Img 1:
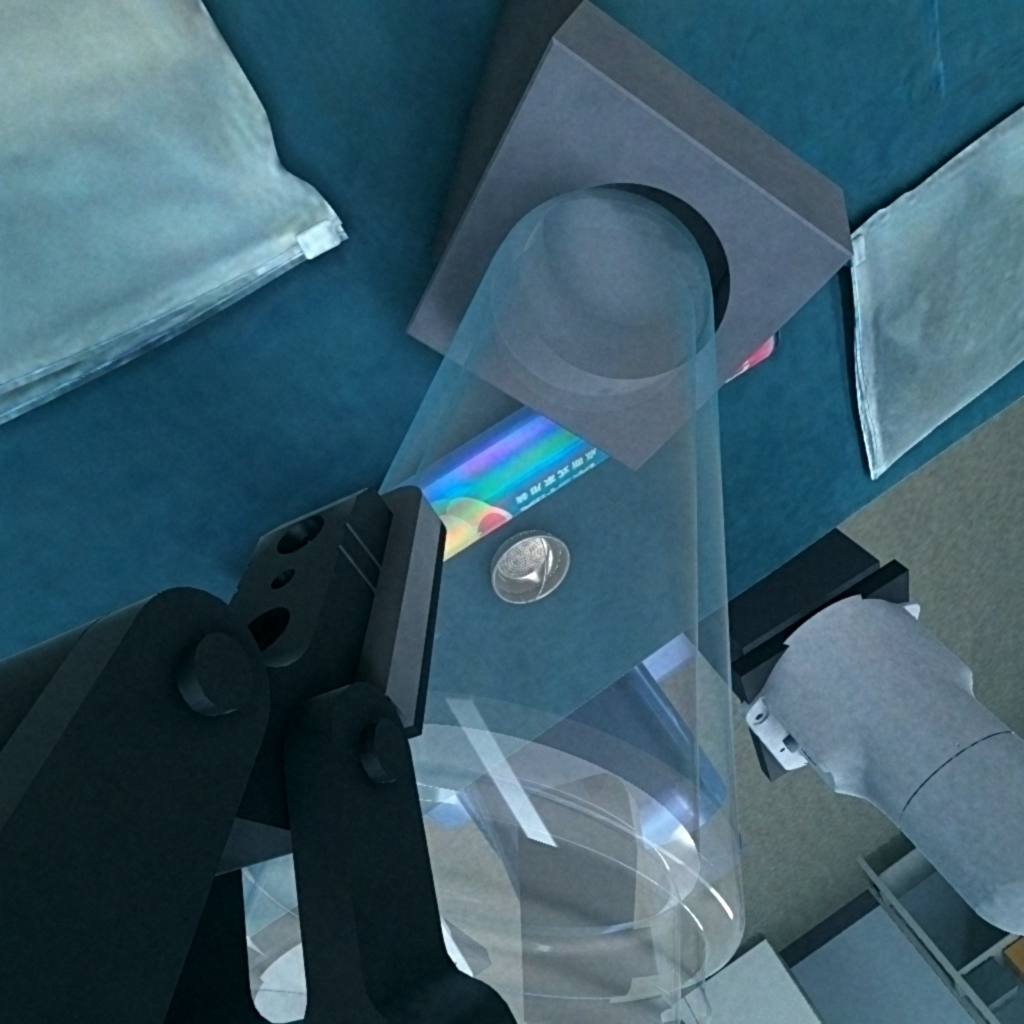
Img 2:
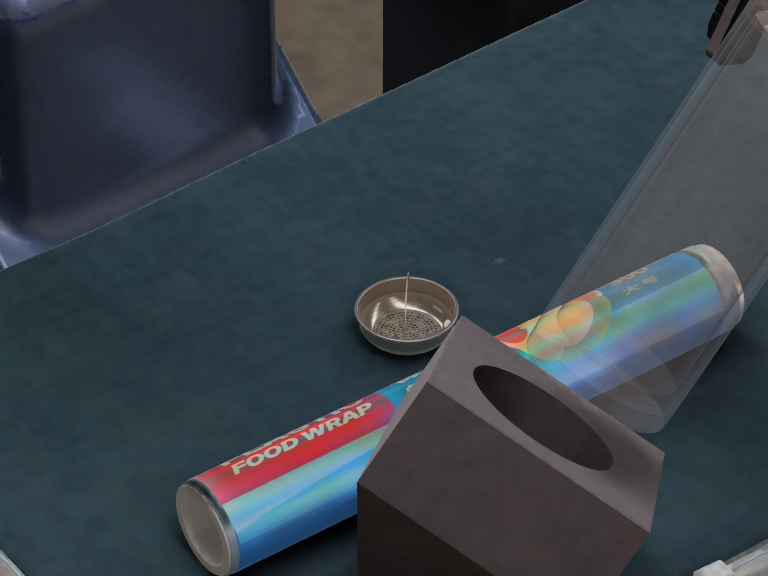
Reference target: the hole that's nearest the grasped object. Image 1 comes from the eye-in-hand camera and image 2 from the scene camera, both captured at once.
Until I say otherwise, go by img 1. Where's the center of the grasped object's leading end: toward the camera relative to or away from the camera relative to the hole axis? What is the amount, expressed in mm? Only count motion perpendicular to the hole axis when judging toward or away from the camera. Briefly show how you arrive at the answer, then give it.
Img 1: leading end at [597, 301], hole at [620, 290]
Img 2: leading end at [594, 383], hole at [543, 417]
Let g be the gap along the axis, d the offset away from img 1's camera, and s the offset to the right in img 1
s ≈ -6.1 mm
In img 1 it looks 4.7 mm out along the axis: 0.47 g + 0.88 d + 0.02 s = 4.7
In img 2 it looks 23.4 mm out along the axis: 0.96 g + 0.25 d - 0.11 s = 23.4
Solving: g = 25.8 mm, d = -8.3 mm
Answer: toward, 8.3 mm

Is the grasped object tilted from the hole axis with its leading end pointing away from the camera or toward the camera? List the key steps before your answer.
If it were straight, the grasped object would be seen about 30° from end-on
It's seen about 26° from end-on
Its rear end leans 30 - 26 = 4° toward the camera, so its leading end points away from the camera
Answer: away

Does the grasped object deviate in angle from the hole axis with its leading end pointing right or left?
left

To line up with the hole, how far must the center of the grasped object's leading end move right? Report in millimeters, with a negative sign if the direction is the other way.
6.1
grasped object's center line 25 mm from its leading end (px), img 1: [588, 342]
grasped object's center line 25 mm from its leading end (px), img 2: [627, 335]
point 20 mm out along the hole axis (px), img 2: [570, 379]
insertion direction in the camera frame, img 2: [-0.54, 0.80, 0.27]
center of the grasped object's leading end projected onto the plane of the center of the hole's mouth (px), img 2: [559, 432]
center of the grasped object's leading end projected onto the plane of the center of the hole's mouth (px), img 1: [610, 262]
